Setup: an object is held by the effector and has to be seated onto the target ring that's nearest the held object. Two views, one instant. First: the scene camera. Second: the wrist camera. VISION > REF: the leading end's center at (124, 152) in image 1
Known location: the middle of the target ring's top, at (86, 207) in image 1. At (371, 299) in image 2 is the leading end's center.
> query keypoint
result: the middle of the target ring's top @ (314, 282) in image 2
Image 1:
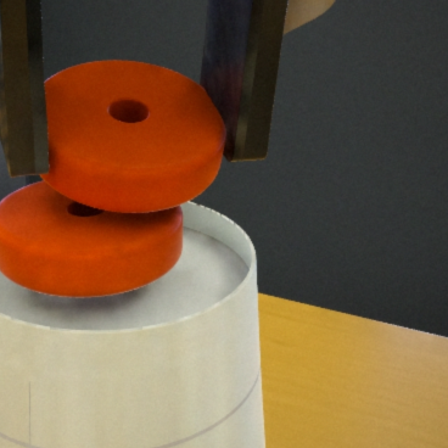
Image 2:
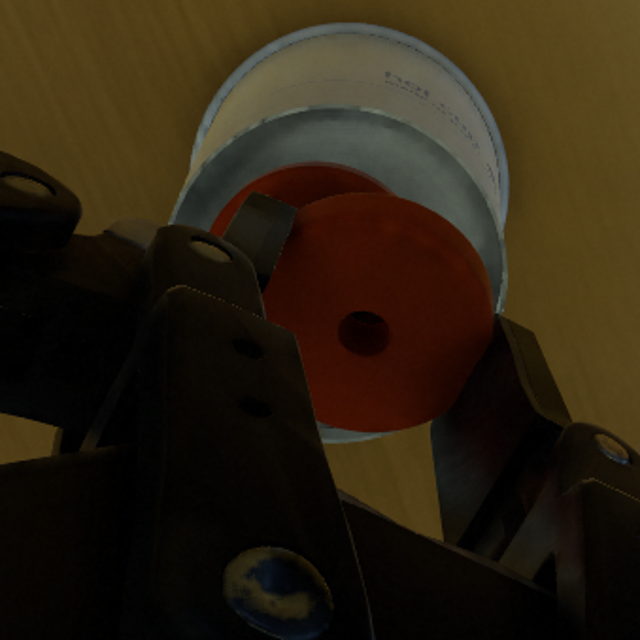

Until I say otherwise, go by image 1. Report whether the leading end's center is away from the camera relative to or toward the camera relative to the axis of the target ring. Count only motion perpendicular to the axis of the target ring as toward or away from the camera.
Away
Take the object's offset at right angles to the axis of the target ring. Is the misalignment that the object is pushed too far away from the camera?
Yes
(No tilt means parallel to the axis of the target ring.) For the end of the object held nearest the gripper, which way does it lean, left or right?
right
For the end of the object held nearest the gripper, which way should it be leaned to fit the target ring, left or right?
left
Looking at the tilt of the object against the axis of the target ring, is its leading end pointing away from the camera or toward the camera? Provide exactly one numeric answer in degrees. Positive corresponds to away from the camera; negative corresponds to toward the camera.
17.3
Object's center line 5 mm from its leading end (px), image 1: (126, 131)
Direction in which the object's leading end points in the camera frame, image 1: [-0.10, 0.70, 0.71]
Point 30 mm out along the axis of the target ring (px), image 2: (300, 334)
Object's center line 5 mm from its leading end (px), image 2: (367, 316)
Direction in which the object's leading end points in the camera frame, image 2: [0.07, -0.44, 0.90]
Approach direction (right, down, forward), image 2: [-0.05, -0.16, 0.99]
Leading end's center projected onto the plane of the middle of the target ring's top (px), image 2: (371, 285)
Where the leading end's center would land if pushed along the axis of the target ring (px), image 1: (125, 195)
